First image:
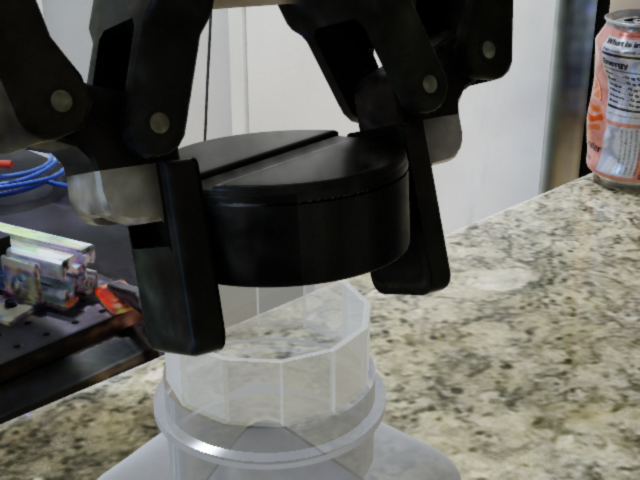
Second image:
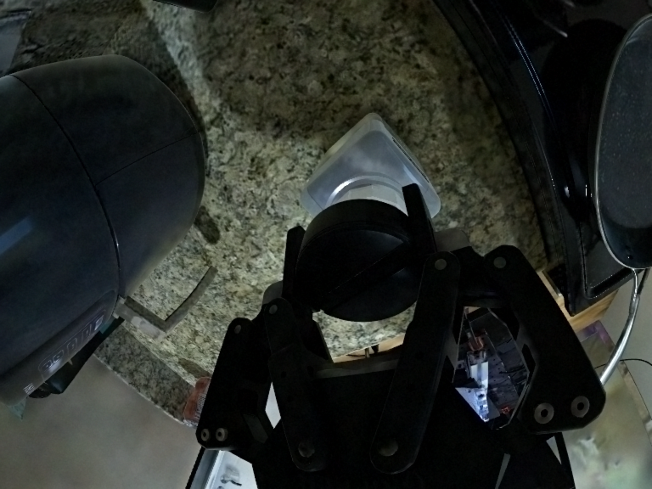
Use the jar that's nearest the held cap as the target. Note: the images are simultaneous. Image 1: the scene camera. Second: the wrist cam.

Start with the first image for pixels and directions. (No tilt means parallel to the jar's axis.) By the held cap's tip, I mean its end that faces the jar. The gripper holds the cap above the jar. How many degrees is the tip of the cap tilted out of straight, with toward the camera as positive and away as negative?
+6°
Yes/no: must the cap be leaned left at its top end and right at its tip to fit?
no
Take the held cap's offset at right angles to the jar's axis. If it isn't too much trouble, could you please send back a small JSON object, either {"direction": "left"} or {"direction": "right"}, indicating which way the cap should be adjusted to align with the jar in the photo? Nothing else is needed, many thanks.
{"direction": "left"}
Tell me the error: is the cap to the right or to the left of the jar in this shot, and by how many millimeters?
To the right, 4.5 millimeters
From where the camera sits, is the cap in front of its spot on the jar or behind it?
in front
